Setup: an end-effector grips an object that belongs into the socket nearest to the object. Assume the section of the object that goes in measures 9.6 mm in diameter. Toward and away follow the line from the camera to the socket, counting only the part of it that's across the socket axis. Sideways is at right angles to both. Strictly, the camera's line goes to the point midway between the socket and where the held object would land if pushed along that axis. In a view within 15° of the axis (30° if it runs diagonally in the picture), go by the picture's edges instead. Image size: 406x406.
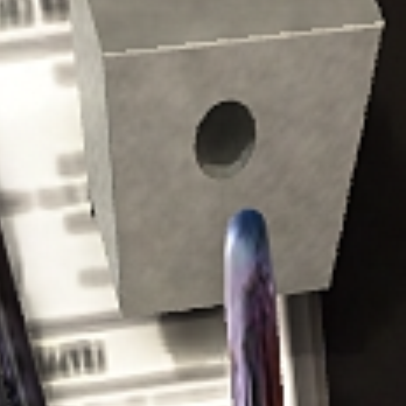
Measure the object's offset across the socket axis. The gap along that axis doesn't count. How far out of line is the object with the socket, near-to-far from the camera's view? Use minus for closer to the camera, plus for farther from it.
-2.5 mm
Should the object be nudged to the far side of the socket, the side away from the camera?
Yes
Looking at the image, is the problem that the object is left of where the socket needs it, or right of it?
It's left of it.
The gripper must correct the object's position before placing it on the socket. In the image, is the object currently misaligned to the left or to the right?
To the left
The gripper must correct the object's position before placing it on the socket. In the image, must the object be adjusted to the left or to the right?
To the right
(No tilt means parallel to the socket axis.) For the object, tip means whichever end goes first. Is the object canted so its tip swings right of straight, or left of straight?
Right
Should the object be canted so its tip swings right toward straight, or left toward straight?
Left
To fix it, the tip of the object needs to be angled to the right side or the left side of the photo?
It needs to be angled to the left side.
